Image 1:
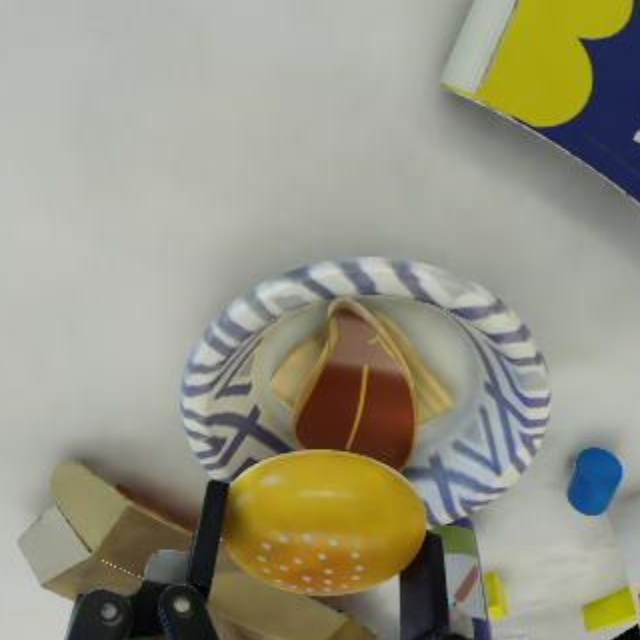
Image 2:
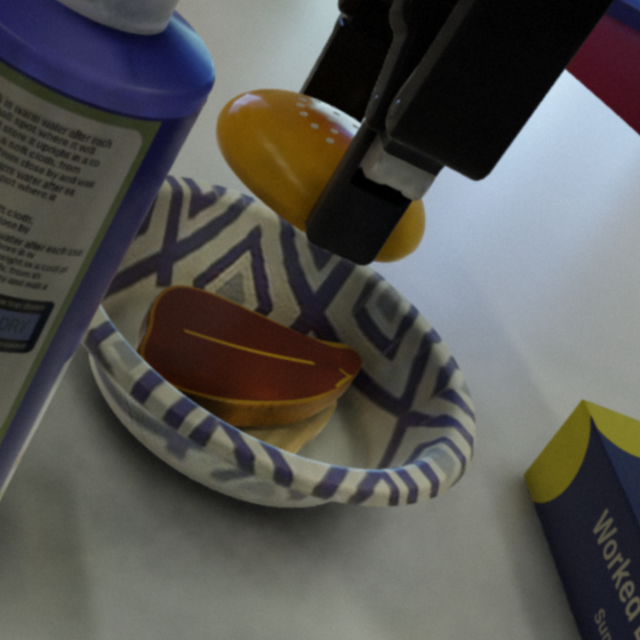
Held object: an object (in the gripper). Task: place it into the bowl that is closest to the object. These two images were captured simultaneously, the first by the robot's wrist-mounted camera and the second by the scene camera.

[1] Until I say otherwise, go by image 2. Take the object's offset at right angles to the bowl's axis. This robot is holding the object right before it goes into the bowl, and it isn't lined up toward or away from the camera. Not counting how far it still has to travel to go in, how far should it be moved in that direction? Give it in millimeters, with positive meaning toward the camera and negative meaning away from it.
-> +13.0 mm
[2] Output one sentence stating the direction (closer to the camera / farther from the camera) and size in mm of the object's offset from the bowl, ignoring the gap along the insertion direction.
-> The object is 13.0 mm farther from the camera.
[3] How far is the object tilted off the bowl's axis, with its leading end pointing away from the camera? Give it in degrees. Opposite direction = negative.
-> -1
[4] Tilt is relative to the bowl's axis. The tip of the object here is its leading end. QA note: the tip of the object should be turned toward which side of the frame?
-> Right
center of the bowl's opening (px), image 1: (367, 440)
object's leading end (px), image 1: (322, 518)
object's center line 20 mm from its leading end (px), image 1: (320, 567)
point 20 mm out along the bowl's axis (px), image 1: (369, 480)
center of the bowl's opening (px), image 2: (280, 316)
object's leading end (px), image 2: (314, 189)
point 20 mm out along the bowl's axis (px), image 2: (310, 267)
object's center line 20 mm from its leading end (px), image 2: (348, 136)
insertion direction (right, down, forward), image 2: [-0.50, 0.70, 0.52]
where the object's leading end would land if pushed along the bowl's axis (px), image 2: (259, 281)
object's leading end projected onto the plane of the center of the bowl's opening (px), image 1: (324, 441)
